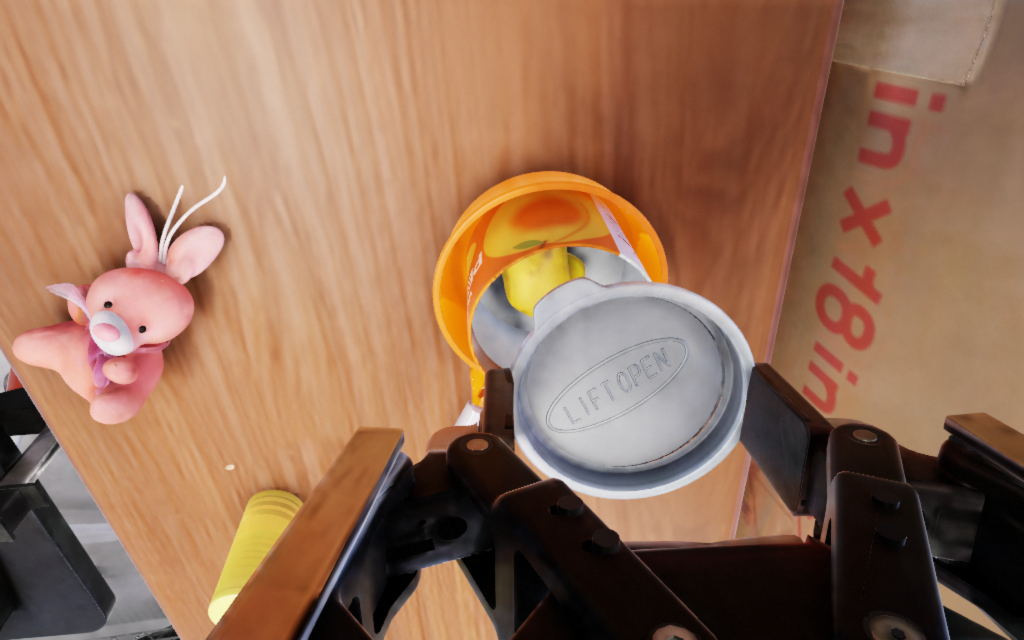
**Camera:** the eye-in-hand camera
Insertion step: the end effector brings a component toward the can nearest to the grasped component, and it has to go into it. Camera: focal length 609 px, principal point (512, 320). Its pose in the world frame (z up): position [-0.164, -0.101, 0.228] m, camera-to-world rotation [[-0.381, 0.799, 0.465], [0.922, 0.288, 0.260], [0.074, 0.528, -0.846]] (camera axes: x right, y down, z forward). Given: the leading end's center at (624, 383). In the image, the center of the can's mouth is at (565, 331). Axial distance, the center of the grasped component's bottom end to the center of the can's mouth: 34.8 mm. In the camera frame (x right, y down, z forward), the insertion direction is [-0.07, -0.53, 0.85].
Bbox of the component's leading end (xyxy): [516, 282, 732, 471]
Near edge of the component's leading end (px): (595, 288)
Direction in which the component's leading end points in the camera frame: [-0.01, -0.40, 0.92]
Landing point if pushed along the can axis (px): (599, 318)
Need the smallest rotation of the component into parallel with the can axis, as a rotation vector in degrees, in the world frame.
[-6, 6, 0]
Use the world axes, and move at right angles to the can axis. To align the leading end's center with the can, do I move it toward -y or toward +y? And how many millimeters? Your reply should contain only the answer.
-y, 8.6 mm
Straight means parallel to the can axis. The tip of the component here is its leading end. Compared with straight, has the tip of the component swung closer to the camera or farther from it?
farther
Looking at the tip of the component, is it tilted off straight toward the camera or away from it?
Away
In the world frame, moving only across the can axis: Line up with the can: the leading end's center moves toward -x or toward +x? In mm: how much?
+x, 8.4 mm
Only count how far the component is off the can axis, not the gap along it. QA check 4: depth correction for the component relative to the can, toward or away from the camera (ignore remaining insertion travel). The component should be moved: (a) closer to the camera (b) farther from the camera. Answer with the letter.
b
